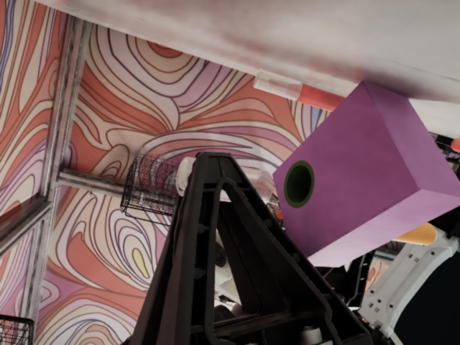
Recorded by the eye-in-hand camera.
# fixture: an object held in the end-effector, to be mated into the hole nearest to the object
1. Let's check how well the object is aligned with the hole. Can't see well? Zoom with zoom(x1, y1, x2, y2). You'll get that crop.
zoom(130, 100, 340, 310)
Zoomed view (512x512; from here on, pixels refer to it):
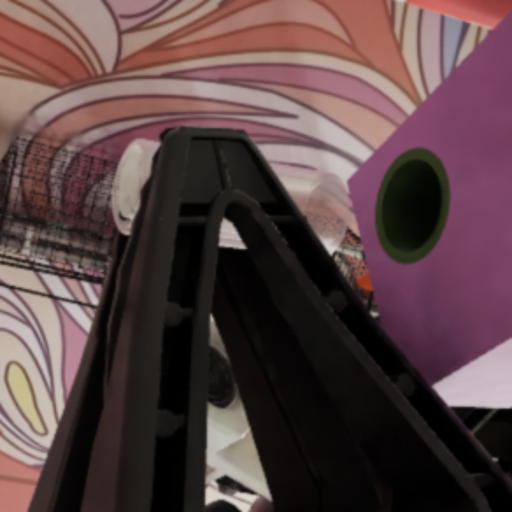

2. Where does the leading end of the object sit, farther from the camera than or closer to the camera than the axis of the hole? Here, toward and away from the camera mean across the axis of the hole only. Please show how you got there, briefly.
Leading end at [324, 215], hole at [410, 205]
Gap along the axis ≈ 12.0 mm
Pushed straight in, it lands at [380, 224]
Its miss has a component of 26.5 px farther from the camera
Scale that way ≈ 3.4 px/mm
Offset = 26.5 / 3.4 = 7.8 mm
Answer: Farther
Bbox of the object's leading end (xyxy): [301, 172, 349, 258]
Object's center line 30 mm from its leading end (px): [167, 191]
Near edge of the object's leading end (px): [349, 220]
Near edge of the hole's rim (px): [440, 209]
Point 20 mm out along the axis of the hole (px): [312, 187]
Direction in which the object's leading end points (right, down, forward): [0.88, 0.15, 0.45]
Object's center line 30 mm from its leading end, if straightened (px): [165, 189]
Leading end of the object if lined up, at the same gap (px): [352, 195]
